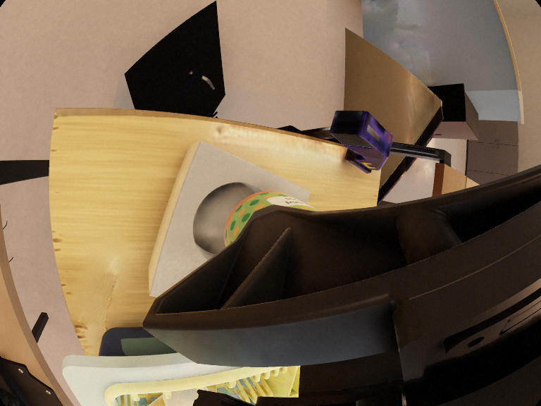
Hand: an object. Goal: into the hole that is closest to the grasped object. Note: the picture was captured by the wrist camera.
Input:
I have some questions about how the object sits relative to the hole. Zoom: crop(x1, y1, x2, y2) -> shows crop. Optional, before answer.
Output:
crop(180, 110, 400, 330)
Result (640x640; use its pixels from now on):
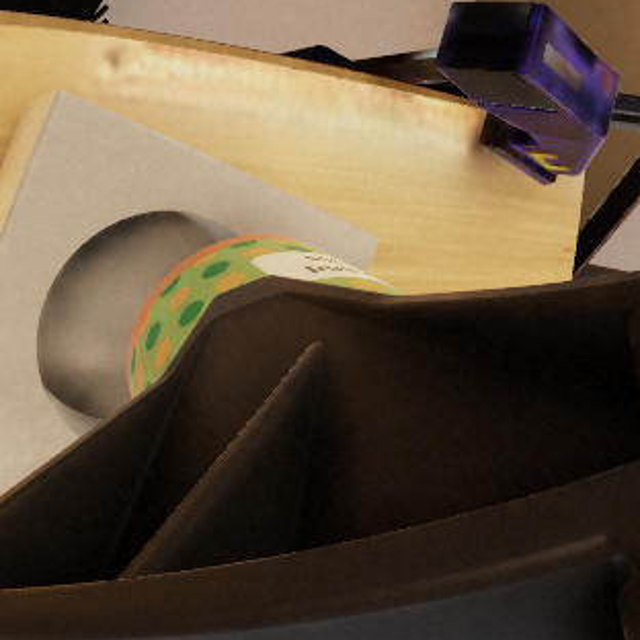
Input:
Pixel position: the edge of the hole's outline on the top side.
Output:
[162, 210]
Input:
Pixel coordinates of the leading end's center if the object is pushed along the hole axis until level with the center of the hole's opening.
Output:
[230, 344]
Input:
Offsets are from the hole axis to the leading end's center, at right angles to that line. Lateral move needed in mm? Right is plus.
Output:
-17 mm
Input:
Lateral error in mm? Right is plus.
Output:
17 mm
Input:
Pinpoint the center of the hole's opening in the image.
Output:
[165, 341]
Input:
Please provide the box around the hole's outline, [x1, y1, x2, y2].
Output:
[36, 211, 279, 460]
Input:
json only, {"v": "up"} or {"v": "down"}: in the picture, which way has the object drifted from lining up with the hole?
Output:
{"v": "down"}
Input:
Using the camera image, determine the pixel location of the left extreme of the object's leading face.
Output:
[127, 369]
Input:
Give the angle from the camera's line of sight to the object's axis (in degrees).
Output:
30°
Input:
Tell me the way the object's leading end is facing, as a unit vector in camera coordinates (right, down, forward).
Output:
[-0.35, -0.26, 0.90]
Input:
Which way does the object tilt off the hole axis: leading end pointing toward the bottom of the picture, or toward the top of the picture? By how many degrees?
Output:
Up, 5°
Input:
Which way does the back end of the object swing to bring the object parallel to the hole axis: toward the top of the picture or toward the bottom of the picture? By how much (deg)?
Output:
Up, 5°
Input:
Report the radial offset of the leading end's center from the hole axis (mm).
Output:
18 mm
